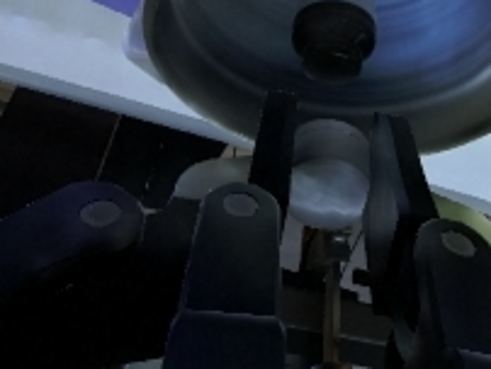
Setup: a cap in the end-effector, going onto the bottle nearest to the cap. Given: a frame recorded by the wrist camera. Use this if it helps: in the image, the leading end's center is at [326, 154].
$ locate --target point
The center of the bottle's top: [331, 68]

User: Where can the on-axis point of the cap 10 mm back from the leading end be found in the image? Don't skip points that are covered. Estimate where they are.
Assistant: [325, 184]

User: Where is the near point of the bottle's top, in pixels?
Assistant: [332, 49]

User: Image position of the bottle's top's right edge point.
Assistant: [361, 70]

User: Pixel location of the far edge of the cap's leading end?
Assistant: [324, 187]

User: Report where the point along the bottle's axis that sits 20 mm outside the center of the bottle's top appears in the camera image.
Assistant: [326, 134]

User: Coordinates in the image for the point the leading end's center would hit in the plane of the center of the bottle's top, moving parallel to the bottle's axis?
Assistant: [332, 72]

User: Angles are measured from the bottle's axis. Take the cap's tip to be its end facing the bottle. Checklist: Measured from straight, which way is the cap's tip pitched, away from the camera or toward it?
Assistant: The tip is pitched 21.0° away from the camera.

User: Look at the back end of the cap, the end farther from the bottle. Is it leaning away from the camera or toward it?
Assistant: Toward it

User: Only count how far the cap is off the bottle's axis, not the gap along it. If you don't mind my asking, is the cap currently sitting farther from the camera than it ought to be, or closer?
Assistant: farther
